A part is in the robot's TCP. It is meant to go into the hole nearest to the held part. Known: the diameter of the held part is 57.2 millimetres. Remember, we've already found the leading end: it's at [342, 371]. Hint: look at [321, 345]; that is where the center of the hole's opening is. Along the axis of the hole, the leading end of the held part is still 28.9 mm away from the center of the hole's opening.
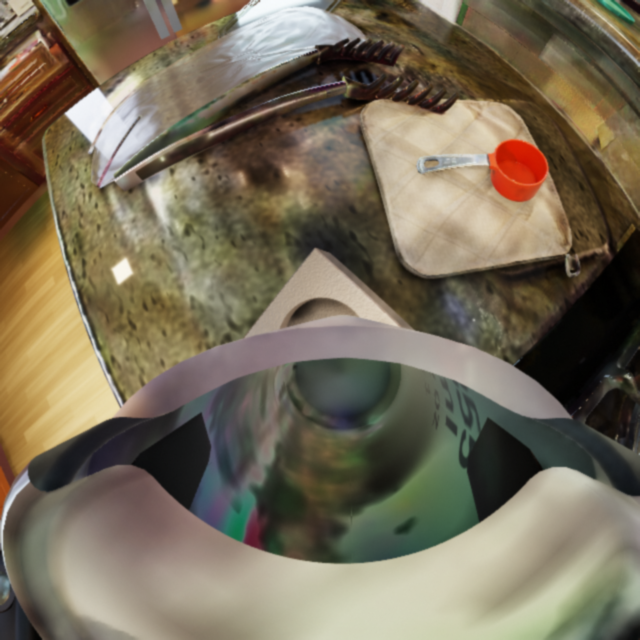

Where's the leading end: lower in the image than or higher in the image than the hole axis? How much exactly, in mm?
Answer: 7.1 mm lower
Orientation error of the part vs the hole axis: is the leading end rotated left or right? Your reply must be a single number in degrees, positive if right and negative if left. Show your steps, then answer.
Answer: Leading end at [342, 371]
50 mm back along its center line: [342, 396]
If it were straight, that would be at [310, 405]
The difference has a component of 31.2 px right
At about 2.68 px/mm, that's 31.2 / 2.68 = 11.6 mm
Its back end leans asin(11.6 / 50) = 13° that way, so its leading end points left
So: -13
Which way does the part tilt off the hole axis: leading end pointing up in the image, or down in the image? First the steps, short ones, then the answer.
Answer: Leading end at [342, 371]
50 mm back along its center line: [342, 396]
If it were straight, that would be at [310, 405]
The difference has a component of 10.7 px up in the image
At about 2.58 px/mm, that's 10.7 / 2.58 = 4.1 mm
Its back end leans asin(4.1 / 50) = 5° that way, so its leading end points down in the image
So: Down
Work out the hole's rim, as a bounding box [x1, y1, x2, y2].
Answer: [278, 297, 369, 392]
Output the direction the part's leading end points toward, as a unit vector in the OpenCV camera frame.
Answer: [0.07, -0.02, 1.00]
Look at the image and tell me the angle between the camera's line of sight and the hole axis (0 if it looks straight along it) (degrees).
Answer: 20
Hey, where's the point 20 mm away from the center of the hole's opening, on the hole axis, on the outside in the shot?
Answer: [310, 352]
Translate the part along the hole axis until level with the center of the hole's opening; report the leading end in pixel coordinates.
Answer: [354, 359]
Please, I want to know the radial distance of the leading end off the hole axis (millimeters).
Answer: 21.4
